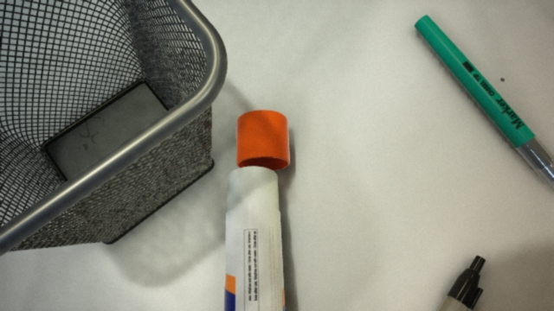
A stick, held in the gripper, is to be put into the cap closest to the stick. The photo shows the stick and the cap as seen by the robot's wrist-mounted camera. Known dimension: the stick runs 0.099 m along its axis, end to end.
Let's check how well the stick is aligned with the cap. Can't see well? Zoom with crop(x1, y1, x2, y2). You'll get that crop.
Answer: crop(150, 91, 370, 311)
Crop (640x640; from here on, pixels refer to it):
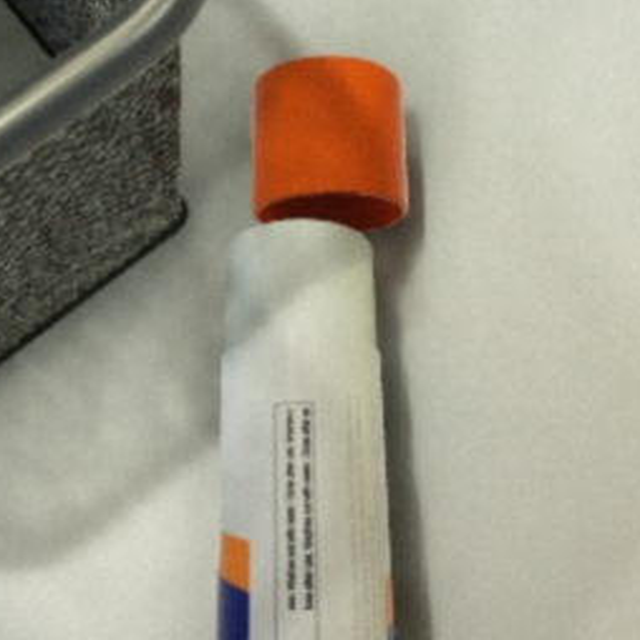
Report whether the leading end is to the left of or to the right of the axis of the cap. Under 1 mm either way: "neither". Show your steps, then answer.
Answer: Leading end at (299, 253), cap at (330, 214)
Gap along the axis ≈ 7.7 mm
Pushed straight in, it lands at (298, 210)
Its miss has a component of 31.5 px left
Scale that way ≈ 5.74 px/mm
Offset = 31.5 / 5.74 = 5.5 mm
Answer: Left
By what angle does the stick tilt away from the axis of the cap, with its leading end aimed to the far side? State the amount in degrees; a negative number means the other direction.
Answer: 12
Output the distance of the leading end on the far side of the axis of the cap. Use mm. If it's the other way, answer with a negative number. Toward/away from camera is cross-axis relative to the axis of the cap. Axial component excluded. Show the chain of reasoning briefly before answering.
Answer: Leading end at (299, 253), cap at (330, 214)
Gap along the axis ≈ 7.7 mm
Pushed straight in, it lands at (298, 210)
Its miss has a component of 4.9 px to the near side
Scale that way ≈ 1.59 px/mm
Offset = 4.9 / 1.59 = 3.1 mm
Answer: -3.1
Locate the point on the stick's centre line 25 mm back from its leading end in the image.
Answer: (301, 392)
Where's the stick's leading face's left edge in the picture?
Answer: (226, 255)
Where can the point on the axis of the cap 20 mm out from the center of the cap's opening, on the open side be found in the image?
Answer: (333, 326)
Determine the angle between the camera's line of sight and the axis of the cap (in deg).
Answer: 74°
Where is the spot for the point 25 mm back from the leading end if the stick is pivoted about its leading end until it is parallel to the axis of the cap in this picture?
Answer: (301, 400)
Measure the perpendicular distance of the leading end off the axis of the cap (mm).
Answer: 6.3 mm
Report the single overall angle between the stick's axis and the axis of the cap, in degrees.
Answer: 12°
